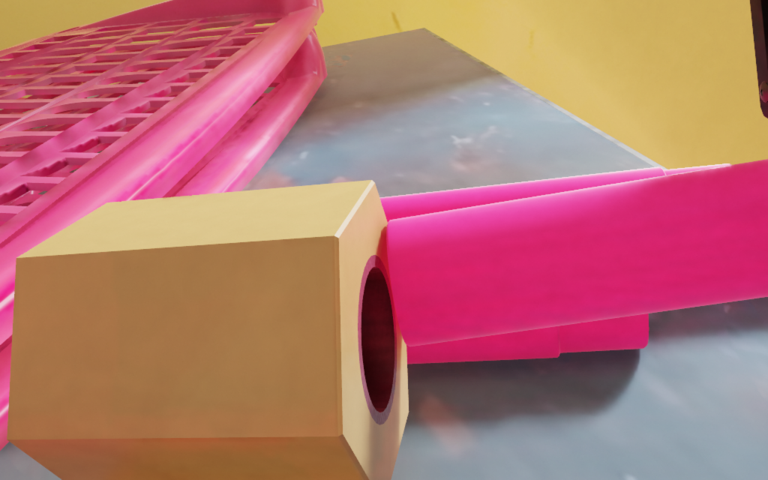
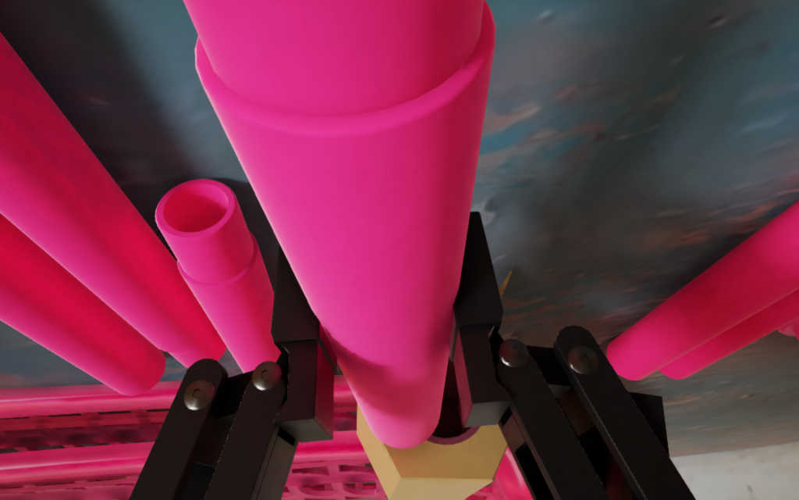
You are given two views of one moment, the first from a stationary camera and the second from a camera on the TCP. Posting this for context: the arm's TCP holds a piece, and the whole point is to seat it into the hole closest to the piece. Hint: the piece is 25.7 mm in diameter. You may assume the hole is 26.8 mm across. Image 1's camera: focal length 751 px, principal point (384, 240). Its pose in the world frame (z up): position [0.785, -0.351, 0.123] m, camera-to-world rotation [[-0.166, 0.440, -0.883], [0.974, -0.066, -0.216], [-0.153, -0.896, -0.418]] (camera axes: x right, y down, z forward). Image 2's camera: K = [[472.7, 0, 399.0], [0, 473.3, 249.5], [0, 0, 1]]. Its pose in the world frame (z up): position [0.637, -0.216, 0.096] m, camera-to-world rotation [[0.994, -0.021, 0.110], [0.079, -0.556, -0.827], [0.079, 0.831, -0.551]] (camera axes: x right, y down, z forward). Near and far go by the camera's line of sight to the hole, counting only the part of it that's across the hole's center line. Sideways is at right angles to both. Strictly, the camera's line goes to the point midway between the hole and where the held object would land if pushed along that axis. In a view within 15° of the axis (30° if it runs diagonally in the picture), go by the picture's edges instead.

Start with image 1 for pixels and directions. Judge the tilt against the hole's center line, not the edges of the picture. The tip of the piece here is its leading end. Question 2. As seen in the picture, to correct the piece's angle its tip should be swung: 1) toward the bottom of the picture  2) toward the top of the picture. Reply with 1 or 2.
2
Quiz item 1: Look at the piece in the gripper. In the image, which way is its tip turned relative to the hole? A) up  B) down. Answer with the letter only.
B
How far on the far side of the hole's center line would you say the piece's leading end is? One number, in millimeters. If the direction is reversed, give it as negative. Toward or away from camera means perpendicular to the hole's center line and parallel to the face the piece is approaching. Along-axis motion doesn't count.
11.1
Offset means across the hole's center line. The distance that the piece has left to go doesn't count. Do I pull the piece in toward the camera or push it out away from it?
Pull it in toward the camera, 11.1 mm.
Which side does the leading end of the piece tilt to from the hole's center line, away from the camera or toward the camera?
toward
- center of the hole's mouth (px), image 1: (379, 338)
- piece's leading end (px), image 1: (398, 283)
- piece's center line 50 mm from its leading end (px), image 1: (652, 244)
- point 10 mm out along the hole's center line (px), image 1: (432, 336)
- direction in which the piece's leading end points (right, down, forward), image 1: [-0.98, 0.15, 0.12]
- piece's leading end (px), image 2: (402, 408)
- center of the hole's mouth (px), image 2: (443, 398)
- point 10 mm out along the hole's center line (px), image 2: (448, 389)
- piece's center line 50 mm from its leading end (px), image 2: (396, 363)
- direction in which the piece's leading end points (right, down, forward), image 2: [0.04, 0.52, 0.86]
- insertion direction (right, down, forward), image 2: [-0.08, 0.56, 0.83]
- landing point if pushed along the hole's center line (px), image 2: (402, 410)
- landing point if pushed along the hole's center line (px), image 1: (389, 283)
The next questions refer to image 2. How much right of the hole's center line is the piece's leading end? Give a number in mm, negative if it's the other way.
-11.4
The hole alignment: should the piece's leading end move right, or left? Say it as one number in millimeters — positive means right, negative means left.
11.4
